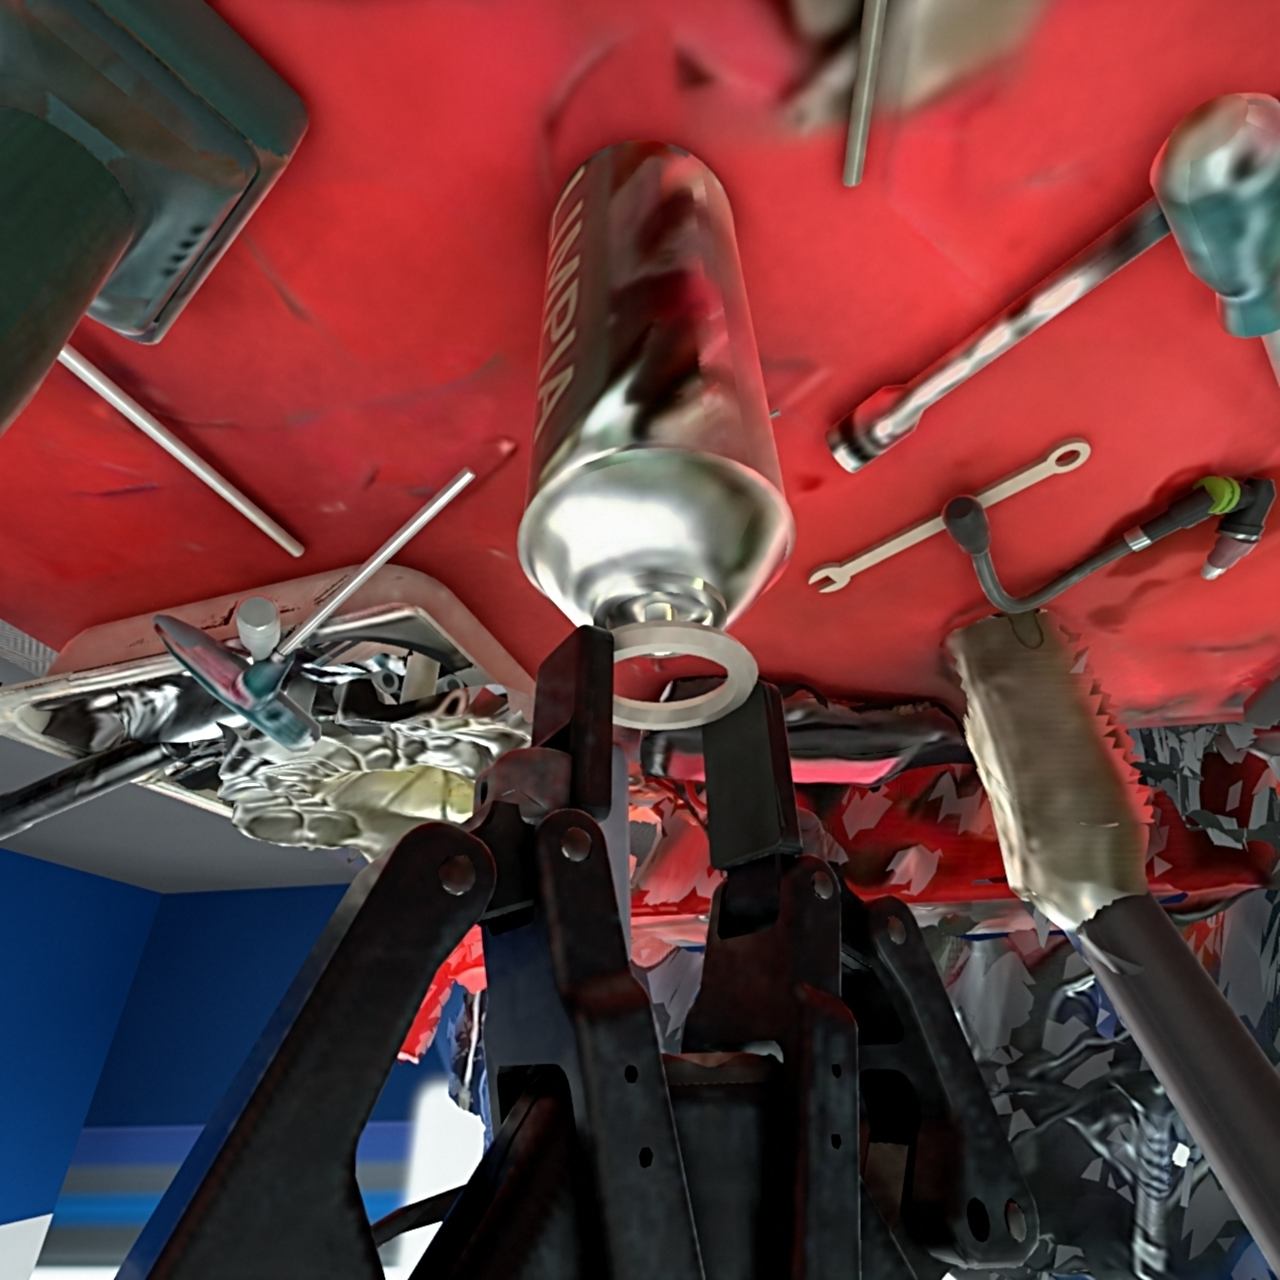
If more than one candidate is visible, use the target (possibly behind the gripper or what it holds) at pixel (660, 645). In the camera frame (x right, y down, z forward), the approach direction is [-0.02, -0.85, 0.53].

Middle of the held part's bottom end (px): (662, 669)
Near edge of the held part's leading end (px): (660, 617)
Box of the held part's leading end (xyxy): [572, 617, 753, 710]
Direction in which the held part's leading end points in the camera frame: [-0.01, -0.84, 0.55]
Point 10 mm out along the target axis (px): (662, 685)
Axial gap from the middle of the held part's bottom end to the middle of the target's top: 3.8 mm
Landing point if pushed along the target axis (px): (661, 654)

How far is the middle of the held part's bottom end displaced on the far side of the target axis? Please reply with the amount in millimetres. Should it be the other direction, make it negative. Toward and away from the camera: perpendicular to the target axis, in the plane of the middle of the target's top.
3.9

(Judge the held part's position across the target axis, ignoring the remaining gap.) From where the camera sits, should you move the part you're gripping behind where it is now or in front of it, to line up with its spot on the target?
In front

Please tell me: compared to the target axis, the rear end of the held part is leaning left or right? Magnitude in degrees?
Left, 1°

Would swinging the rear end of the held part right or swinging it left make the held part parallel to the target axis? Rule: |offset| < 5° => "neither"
neither

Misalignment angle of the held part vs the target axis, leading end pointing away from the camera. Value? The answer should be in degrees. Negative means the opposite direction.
1
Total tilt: 1°
